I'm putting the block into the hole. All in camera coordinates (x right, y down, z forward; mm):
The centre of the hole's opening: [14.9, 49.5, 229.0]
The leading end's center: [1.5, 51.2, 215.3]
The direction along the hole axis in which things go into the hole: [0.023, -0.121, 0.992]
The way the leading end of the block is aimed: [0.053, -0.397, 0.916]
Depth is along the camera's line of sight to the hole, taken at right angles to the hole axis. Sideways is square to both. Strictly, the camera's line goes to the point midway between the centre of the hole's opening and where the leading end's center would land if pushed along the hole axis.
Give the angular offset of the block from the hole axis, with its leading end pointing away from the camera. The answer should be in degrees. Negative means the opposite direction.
-16.4

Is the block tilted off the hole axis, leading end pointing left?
no

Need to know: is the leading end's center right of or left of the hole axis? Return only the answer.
left
